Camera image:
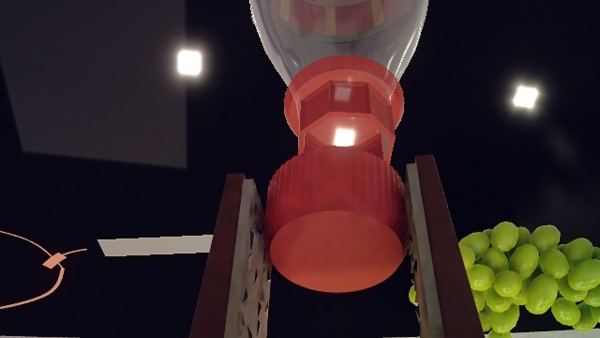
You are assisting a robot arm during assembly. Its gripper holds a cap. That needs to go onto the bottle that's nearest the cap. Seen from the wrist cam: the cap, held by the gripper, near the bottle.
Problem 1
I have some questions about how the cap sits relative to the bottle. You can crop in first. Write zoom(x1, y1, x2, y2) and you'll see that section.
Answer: zoom(240, 20, 530, 310)
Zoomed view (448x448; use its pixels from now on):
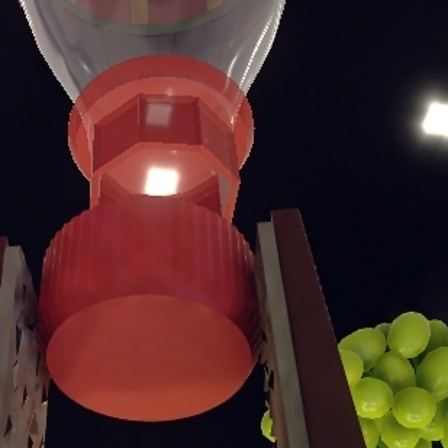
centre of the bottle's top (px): [163, 199]
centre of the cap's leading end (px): [148, 273]
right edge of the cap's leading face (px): [255, 271]
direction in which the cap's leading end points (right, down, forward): [0.04, -0.70, 0.71]
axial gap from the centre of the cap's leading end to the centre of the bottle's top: 19.4 mm
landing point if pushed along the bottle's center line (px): [146, 183]
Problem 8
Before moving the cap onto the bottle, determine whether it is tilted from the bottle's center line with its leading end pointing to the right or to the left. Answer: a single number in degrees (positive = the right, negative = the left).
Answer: 1
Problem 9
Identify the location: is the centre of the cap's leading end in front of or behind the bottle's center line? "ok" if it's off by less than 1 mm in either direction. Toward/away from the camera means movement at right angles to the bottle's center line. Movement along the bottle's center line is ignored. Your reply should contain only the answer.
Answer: in front
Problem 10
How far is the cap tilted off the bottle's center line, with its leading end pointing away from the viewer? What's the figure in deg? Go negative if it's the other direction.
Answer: 0
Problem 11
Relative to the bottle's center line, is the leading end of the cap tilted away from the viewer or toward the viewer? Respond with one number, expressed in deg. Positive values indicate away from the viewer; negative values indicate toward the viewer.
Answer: 0
